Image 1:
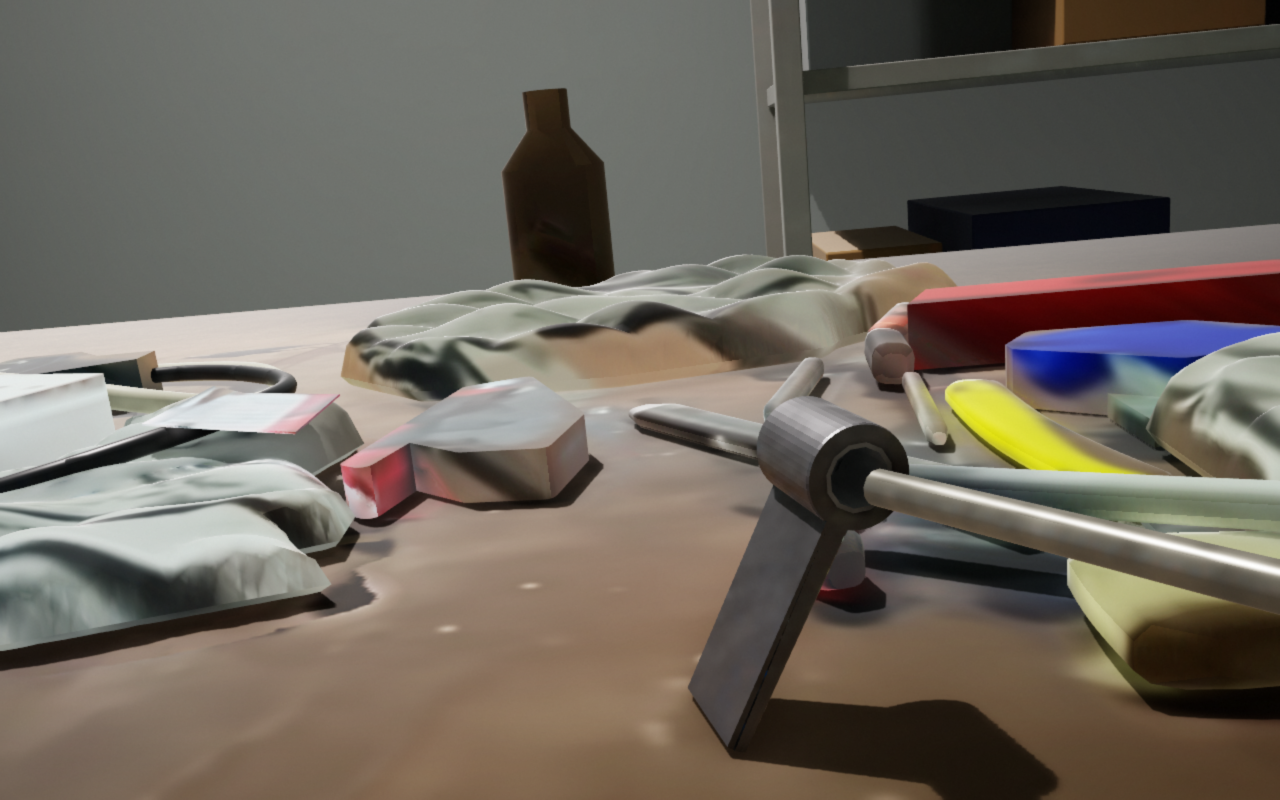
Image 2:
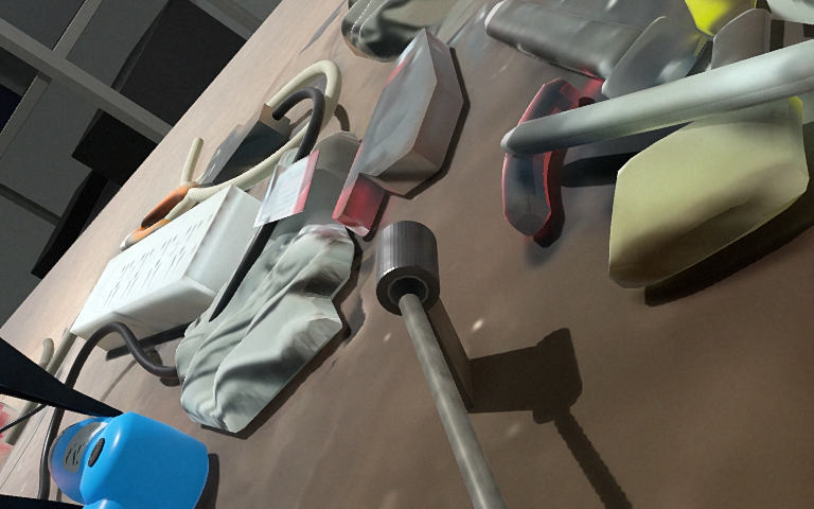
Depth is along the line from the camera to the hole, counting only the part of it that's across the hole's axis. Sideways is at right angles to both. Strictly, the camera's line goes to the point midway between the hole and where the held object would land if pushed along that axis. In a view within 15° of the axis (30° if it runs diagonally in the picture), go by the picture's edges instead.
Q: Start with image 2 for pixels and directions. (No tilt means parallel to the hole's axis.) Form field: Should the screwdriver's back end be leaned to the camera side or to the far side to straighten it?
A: The back end should be leaned 14° to the far side.
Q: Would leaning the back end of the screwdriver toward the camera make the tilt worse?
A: Yes
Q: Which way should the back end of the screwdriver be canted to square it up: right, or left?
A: It should be canted left.
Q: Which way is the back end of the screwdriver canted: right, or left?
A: It's canted right.
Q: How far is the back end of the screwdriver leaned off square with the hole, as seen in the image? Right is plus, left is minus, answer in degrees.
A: 9°
